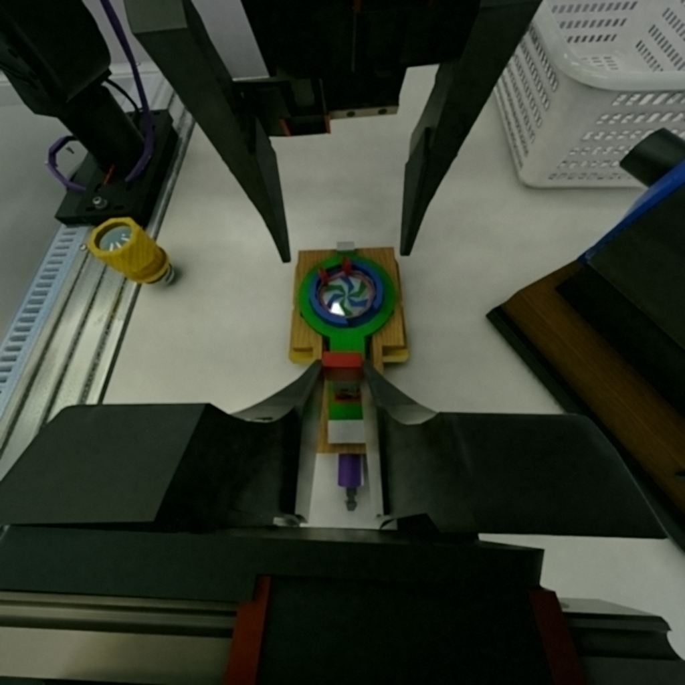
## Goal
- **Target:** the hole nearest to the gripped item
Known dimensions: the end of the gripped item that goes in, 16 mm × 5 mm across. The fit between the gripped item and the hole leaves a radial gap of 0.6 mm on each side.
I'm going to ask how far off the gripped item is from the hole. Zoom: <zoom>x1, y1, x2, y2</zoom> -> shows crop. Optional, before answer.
<zoom>300, 330, 400, 430</zoom>
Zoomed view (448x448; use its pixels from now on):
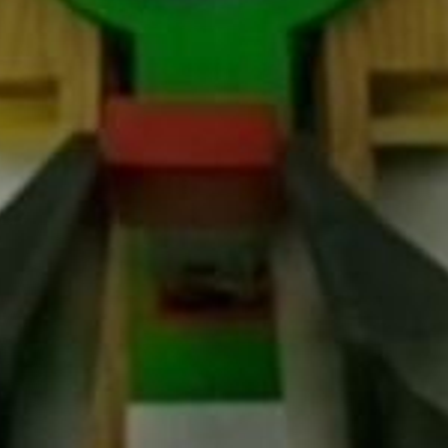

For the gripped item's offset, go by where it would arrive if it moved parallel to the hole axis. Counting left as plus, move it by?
-3 mm

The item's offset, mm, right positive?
-3 mm
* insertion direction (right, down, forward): [0.05, 0.35, 0.93]

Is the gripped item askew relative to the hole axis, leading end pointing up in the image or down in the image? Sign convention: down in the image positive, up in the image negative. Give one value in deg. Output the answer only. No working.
+10

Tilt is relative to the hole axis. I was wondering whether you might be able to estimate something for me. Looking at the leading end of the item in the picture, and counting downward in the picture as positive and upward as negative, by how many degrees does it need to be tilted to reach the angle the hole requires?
-10°
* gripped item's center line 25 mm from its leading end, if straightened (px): (193, 245)
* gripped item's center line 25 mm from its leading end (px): (196, 215)
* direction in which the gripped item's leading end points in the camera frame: [0.03, 0.51, 0.86]

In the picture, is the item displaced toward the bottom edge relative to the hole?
No
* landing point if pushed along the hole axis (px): (200, 280)

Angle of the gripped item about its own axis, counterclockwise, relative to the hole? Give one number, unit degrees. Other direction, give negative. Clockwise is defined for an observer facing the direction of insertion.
-2
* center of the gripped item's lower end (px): (199, 275)
